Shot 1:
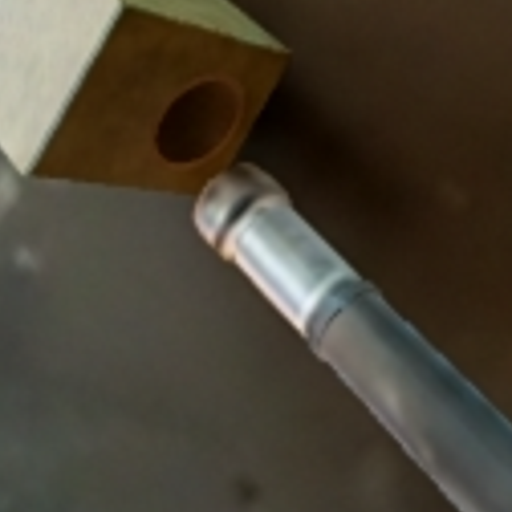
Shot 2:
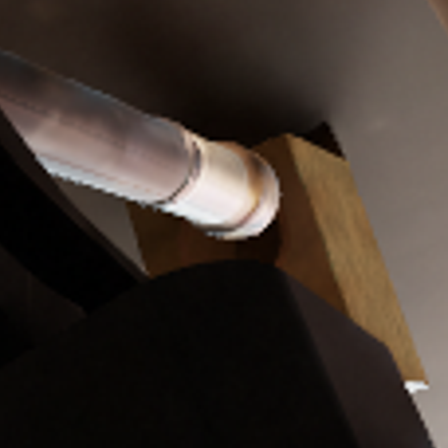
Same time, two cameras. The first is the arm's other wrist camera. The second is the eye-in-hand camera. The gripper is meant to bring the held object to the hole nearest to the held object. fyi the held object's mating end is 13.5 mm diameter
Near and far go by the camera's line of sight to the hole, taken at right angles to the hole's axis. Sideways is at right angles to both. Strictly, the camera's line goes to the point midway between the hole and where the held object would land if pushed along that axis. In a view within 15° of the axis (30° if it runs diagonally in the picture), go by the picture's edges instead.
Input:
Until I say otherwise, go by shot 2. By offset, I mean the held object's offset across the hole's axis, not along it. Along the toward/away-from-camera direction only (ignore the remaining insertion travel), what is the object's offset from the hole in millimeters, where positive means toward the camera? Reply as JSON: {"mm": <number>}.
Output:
{"mm": 3.4}
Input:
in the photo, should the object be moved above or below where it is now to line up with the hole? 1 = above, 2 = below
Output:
2
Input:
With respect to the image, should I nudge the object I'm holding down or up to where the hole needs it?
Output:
down
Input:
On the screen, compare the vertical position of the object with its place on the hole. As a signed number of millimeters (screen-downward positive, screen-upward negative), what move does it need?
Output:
+6.7 mm
